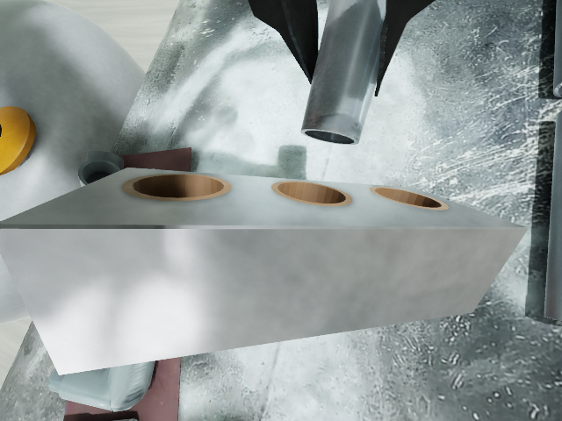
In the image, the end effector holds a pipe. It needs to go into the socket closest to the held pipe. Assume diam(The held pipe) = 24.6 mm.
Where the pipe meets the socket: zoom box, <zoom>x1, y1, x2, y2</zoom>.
<zoom>190, 0, 470, 280</zoom>
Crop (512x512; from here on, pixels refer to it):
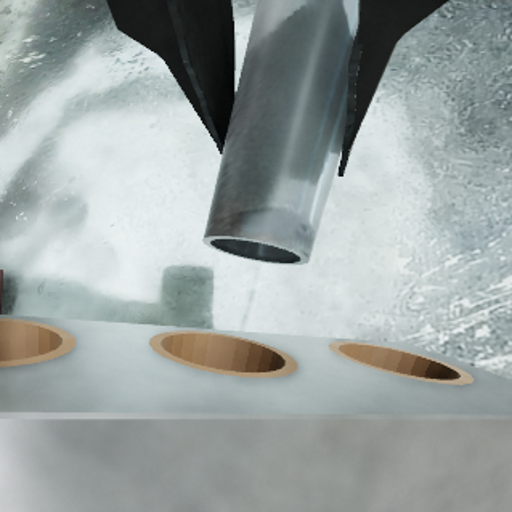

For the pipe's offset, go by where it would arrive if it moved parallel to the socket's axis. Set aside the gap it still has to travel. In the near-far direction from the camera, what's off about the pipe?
It's too far from the camera.

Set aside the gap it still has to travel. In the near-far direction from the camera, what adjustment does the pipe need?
Move it nearer the camera.

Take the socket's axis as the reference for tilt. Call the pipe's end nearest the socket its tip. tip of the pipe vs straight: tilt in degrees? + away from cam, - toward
-10°

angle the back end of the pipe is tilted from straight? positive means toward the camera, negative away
-10°

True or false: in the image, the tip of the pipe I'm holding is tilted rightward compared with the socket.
False
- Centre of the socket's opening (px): (222, 350)
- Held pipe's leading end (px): (254, 252)
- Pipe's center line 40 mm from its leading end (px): (305, 54)
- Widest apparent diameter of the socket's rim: 126 px
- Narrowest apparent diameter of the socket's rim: 33 px
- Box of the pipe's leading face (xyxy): [202, 236, 309, 265]
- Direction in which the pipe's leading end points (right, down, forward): [-0.22, 0.95, 0.21]
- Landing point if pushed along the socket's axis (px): (236, 338)
